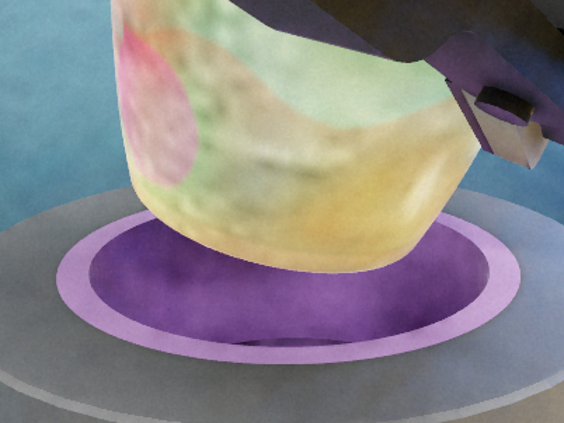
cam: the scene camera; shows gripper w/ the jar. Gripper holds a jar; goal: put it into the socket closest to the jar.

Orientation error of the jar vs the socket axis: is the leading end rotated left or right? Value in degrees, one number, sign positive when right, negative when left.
-13
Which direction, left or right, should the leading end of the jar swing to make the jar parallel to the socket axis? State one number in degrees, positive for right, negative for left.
13
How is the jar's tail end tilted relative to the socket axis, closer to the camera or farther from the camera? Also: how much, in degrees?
6° closer
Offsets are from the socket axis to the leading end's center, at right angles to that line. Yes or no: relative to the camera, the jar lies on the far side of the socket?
Yes
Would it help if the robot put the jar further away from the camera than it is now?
No
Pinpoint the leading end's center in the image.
[277, 203]
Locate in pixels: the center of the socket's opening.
[291, 258]
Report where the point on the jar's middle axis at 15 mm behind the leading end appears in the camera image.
[298, 112]
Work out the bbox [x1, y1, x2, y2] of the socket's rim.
[89, 198, 489, 346]
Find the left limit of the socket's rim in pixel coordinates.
[92, 260]
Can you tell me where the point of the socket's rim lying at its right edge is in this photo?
[485, 256]
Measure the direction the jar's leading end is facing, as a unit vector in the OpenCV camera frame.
[-0.24, 0.86, 0.46]
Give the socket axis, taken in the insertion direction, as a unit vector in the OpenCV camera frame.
[-0.01, 0.92, 0.39]
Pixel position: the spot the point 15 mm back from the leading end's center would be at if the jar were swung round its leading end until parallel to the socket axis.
[275, 106]
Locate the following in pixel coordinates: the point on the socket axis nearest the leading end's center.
[291, 212]
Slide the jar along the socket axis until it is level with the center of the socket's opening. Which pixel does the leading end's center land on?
[277, 248]
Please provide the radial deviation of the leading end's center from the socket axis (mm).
5
